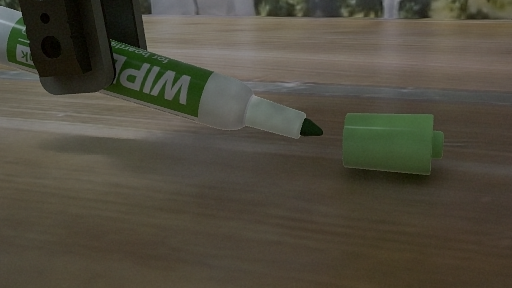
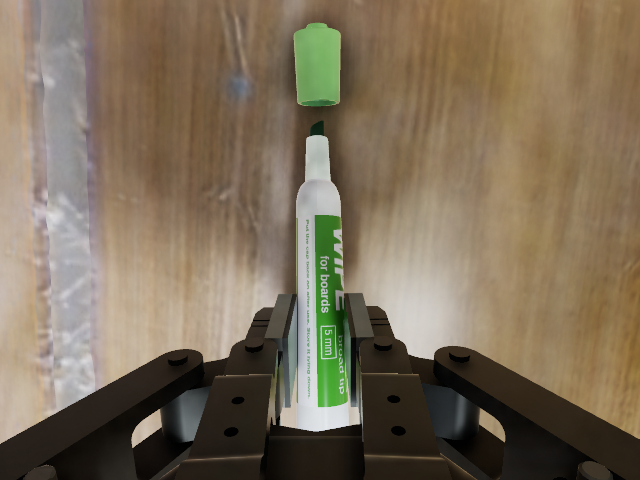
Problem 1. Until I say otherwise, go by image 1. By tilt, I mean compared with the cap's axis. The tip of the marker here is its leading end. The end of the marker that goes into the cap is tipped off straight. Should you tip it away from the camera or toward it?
toward
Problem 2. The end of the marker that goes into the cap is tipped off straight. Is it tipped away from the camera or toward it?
away
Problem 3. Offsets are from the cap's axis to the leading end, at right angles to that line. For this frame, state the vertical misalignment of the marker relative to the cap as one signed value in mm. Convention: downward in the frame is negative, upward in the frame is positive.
+1.6 mm
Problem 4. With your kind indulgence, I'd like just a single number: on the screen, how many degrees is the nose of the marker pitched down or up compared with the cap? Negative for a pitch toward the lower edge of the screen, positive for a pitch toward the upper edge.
-13.8°
